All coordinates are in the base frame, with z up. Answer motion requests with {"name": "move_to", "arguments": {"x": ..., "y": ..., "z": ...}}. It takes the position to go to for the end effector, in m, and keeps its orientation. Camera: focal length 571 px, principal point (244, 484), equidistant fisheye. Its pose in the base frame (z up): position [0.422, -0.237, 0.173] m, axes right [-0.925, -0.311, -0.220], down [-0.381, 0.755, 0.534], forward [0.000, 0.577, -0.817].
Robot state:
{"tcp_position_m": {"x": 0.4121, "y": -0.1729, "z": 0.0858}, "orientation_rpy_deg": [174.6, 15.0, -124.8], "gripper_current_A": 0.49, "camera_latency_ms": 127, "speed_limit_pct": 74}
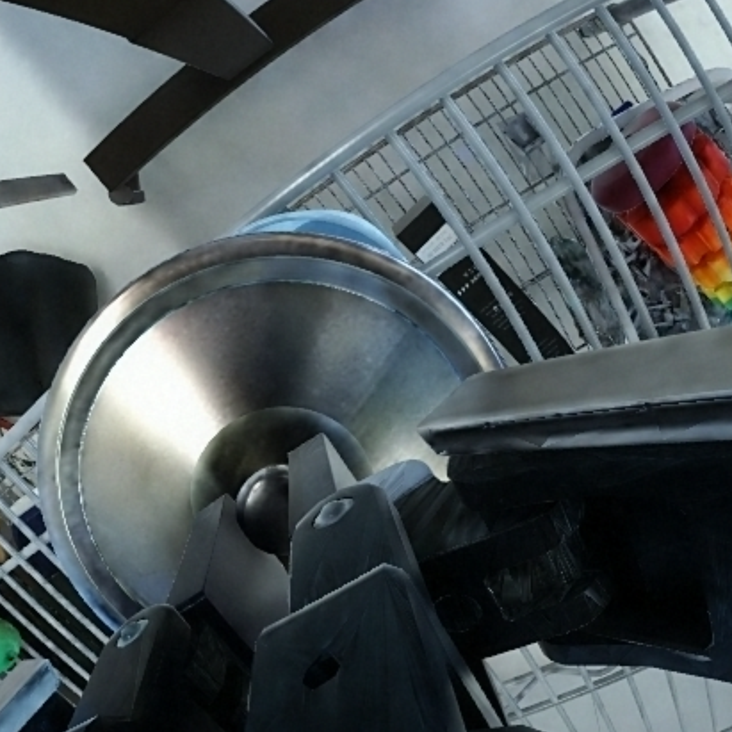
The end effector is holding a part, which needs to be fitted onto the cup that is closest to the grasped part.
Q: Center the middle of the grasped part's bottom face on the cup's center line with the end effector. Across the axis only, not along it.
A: {"name": "move_to", "arguments": {"x": 0.4191, "y": -0.1990, "z": 0.0858}}
